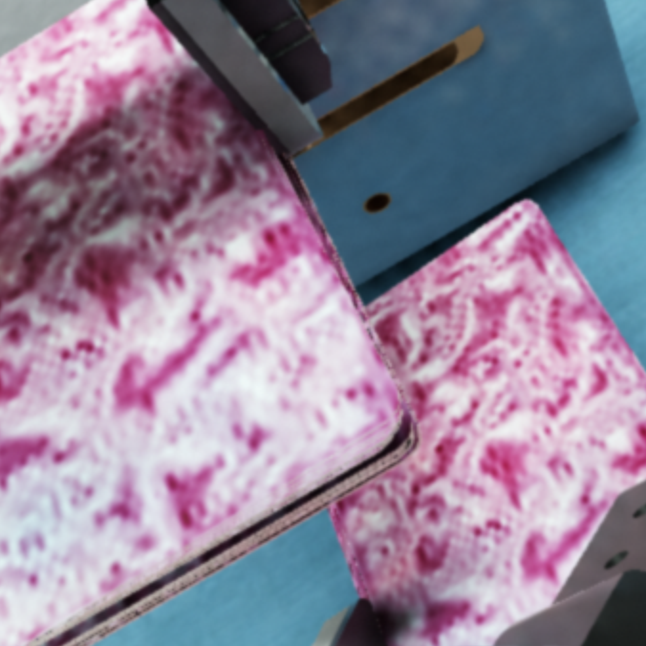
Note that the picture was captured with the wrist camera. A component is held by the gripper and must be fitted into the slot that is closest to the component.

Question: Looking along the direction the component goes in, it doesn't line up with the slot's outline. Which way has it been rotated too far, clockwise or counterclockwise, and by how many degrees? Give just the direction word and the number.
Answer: counterclockwise 5
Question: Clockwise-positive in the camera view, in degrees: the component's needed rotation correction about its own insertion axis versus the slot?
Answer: 5°
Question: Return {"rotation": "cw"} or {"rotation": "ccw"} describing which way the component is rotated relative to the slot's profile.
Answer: {"rotation": "ccw"}
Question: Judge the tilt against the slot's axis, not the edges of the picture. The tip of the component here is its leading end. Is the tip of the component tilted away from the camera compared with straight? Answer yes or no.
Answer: yes
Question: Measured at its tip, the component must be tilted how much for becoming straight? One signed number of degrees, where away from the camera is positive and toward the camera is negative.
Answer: -9°
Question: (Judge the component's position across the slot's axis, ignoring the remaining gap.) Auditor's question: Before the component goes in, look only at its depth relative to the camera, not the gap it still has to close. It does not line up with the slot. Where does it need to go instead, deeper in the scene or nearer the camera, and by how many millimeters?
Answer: Nearer the camera, 9.8 mm
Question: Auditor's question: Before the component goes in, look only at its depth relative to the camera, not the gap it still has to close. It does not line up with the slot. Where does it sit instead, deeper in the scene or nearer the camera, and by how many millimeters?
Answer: Deeper in the scene, 9.8 mm
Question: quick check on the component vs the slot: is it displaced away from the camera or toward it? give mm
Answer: away from the camera, 9.8 mm
